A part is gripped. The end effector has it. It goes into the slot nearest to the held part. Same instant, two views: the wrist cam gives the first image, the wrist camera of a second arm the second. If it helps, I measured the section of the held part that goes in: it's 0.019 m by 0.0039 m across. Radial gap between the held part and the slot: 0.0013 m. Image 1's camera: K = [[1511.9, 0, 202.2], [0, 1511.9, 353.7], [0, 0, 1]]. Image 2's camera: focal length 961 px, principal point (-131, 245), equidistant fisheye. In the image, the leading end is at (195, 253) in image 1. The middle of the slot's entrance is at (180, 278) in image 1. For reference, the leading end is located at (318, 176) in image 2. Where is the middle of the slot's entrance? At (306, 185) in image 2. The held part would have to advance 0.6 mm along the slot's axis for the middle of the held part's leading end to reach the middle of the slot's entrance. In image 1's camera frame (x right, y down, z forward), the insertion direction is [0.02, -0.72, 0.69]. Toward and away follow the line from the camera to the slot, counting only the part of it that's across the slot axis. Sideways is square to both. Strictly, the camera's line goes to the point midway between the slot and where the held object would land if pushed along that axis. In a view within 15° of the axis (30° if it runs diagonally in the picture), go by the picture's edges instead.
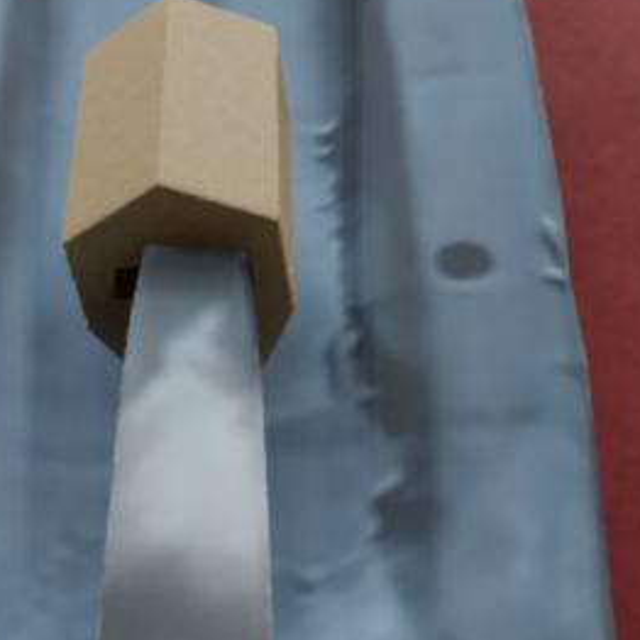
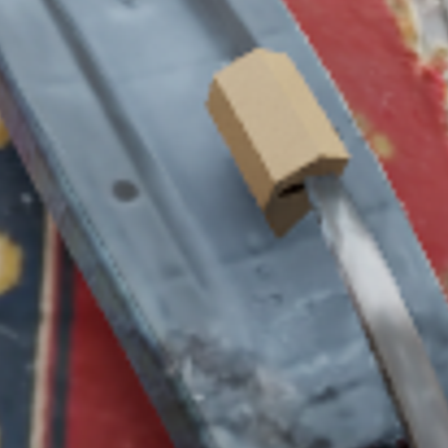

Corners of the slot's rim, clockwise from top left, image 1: (103, 269), (249, 254), (255, 286), (112, 301)
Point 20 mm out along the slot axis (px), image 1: (175, 377)
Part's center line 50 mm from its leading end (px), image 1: (186, 553)
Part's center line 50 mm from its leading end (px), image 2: (379, 308)
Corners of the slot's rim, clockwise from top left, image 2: (283, 188), (334, 171), (329, 182), (278, 198)
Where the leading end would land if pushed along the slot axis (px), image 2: (318, 174)
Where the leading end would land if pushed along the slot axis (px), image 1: (195, 250)
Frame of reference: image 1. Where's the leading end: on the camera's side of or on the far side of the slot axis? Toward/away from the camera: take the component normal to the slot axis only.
Camera's side
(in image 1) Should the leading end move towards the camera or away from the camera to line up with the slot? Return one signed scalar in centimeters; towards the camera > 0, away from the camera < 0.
-0.56
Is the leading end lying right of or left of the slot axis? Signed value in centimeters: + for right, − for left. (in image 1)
0.21
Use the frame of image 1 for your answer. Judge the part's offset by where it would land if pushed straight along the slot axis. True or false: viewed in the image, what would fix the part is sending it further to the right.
False
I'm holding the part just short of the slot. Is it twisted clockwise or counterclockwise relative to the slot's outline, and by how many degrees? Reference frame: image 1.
Clockwise, 15.7 degrees.
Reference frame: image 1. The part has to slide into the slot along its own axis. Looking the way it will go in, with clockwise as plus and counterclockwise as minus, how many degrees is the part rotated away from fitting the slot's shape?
+15.7°
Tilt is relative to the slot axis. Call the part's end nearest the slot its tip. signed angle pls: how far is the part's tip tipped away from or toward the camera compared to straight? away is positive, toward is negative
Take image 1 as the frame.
-5.3°
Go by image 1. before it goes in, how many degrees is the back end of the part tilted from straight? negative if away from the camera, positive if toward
-5.3°
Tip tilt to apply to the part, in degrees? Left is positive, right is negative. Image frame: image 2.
+3.4°
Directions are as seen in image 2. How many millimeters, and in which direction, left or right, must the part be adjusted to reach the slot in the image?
5.3 mm, left
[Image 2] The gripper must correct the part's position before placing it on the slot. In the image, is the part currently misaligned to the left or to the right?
To the right
